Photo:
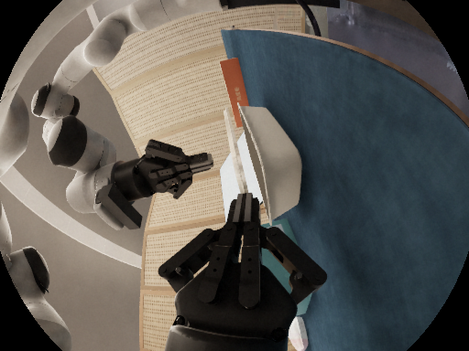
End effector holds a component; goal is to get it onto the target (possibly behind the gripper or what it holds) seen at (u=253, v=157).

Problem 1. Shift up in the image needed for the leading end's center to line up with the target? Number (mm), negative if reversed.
+0.3

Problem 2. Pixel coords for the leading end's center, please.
[240, 160]

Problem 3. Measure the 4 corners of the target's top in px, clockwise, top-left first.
[236, 98], [263, 163], [271, 233], [249, 155]

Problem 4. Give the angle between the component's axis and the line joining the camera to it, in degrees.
90 degrees

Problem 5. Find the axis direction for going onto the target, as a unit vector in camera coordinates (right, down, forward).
[0.97, -0.24, -0.07]

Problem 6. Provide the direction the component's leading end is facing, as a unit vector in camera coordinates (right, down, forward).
[0.97, -0.23, -0.05]

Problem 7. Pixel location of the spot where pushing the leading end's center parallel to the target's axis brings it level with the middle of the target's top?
[252, 157]
